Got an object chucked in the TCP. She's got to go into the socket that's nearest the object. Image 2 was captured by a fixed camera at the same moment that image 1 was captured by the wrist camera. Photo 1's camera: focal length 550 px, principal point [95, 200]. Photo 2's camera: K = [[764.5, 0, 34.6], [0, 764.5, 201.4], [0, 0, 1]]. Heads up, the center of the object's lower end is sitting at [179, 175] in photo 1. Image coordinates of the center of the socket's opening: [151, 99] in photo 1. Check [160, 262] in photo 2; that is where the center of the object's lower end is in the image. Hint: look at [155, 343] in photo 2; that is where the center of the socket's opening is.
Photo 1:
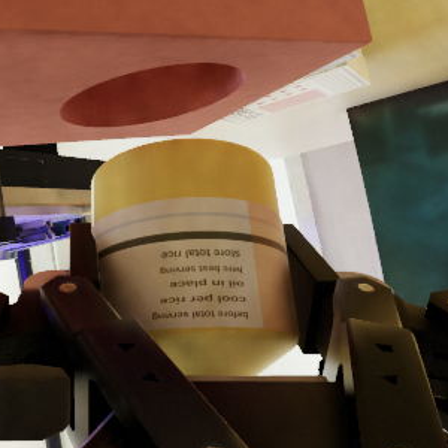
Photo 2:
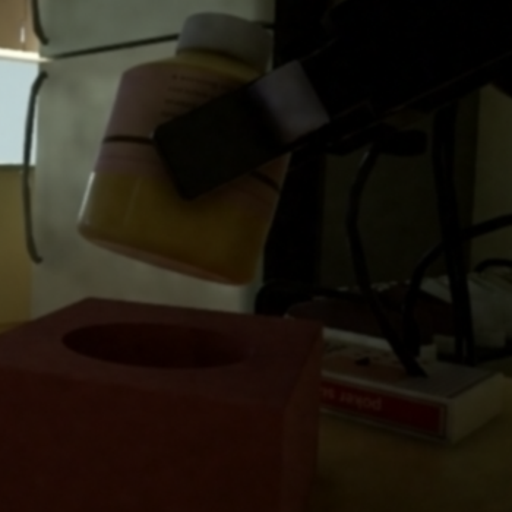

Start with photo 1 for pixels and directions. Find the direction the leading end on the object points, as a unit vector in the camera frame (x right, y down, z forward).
[-0.01, -0.92, 0.39]

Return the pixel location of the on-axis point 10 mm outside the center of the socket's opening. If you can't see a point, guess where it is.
[157, 130]

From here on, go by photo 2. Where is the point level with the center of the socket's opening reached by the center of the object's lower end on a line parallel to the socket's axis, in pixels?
[157, 346]

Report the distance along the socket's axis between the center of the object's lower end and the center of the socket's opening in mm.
25 mm

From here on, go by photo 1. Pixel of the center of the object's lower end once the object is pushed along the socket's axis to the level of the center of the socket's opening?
[164, 97]

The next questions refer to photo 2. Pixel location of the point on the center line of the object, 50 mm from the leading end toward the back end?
[207, 105]

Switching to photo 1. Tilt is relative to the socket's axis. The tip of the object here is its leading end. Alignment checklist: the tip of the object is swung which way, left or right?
right

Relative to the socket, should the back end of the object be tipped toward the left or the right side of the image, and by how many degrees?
Toward the right side, 6 degrees

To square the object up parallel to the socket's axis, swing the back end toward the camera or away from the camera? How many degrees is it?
away, 17 degrees

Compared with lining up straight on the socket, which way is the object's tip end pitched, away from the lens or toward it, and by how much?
Away from the lens, 17°

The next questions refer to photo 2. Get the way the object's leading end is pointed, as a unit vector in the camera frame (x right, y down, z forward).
[-0.30, 0.95, -0.10]

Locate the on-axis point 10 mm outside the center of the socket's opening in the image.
[157, 310]
